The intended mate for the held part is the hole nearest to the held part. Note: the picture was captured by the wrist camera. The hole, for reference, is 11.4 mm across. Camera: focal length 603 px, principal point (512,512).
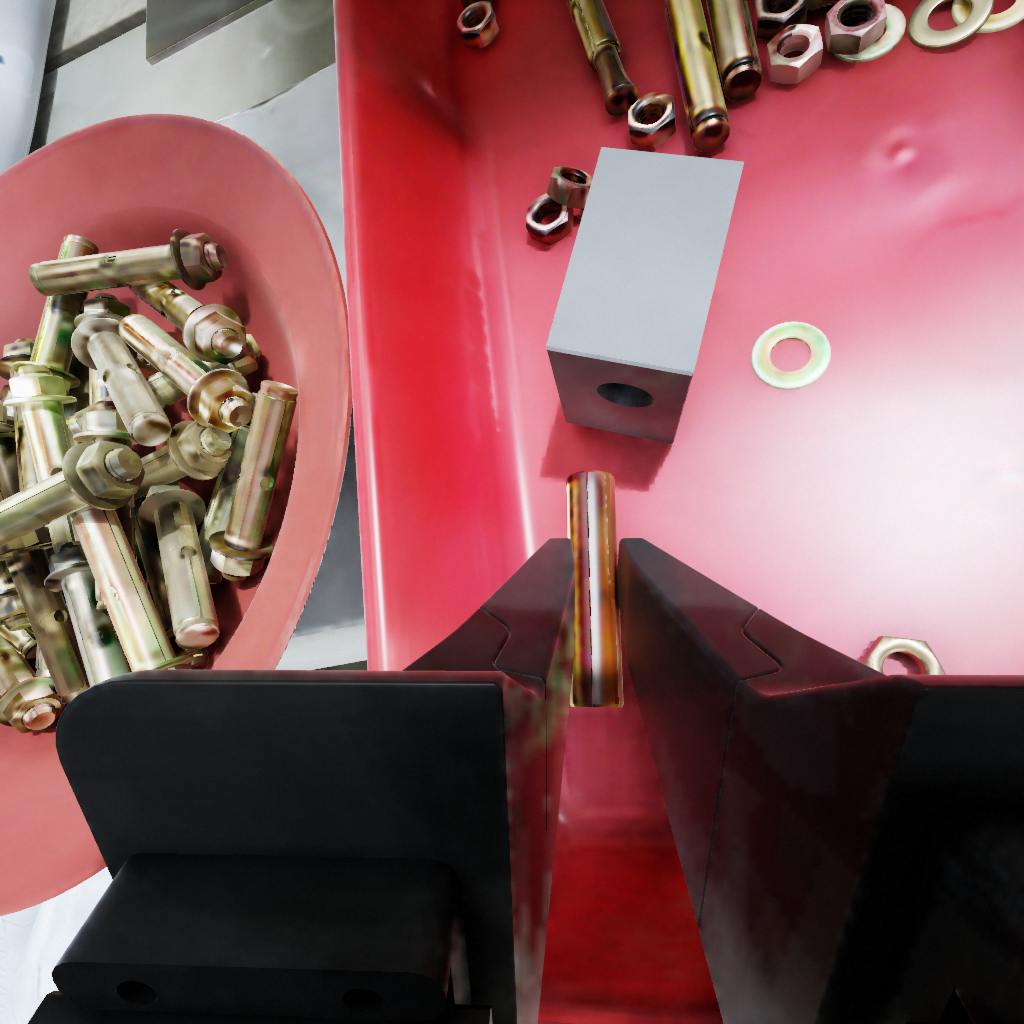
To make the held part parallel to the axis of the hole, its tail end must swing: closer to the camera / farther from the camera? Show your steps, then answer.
If it were straight, the held part would be seen about 77° from end-on
It's seen about 69° from end-on
Its tail end leans 77 - 69 = 8° closer to the camera, so its leading end points farther from the camera
So: Farther

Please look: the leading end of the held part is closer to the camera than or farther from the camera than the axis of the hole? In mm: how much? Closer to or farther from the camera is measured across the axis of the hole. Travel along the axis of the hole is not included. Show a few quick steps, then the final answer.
Leading end at (590,478), hole at (625,395)
Gap along the axis ≈ 17.9 mm
Pushed straight in, it lands at (612,393)
Its miss has a component of 0.6 px farther from the camera
Scale that way ≈ 1.85 px/mm
Offset = 0.6 / 1.85 = 0.3 mm
So: 0.3 mm farther

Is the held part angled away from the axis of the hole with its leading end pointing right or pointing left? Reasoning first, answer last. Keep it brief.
Leading end at (590,478)
30 mm back along its center line: (594,634)
If it were straight, that would be at (551,629)
The difference has a component of 42.6 px right
At about 5.48 px/mm, that's 42.6 / 5.48 = 7.8 mm
Its tail end leans asin(7.8 / 30) = 15° that way, so its leading end points left
So: Left

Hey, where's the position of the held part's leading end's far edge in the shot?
(589,486)

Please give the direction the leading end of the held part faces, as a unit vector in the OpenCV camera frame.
[0.01, -0.95, 0.30]

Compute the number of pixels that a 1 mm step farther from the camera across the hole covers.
1.9
